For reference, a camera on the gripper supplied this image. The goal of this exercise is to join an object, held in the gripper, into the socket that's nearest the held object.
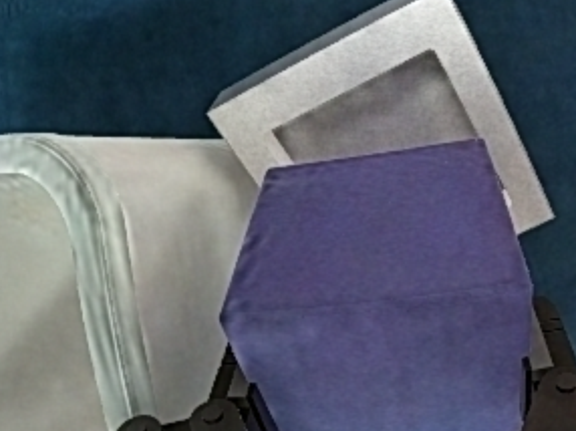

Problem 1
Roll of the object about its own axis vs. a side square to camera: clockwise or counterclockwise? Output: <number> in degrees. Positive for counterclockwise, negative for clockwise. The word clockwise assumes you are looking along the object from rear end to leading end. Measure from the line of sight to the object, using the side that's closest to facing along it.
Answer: +7
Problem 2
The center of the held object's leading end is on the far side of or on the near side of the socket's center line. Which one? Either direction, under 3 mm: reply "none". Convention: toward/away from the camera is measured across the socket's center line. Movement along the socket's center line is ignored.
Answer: far side
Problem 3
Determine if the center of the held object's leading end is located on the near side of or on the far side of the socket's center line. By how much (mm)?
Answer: 12 mm to the far side
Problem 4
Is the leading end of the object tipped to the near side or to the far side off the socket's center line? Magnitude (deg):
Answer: 1° to the near side
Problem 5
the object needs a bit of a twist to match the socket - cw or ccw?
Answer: ccw
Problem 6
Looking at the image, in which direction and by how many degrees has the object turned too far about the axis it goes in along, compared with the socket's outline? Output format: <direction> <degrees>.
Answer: clockwise 19
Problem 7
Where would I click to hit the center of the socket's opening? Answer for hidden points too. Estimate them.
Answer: [391, 172]
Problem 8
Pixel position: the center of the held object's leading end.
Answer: [391, 241]
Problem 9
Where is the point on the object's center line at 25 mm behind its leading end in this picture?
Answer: [392, 290]
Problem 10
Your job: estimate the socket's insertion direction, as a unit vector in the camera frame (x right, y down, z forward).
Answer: [0.02, -0.39, 0.92]
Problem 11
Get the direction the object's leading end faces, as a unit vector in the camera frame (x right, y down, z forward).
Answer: [0.03, -0.40, 0.92]
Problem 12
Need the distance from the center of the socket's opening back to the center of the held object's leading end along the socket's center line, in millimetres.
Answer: 27
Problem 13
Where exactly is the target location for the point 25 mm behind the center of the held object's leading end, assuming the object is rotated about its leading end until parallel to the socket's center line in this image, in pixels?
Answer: [392, 289]
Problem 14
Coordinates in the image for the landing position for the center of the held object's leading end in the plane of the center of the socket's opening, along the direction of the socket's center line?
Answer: [389, 199]
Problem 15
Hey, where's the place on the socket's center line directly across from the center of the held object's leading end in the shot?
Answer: [393, 213]
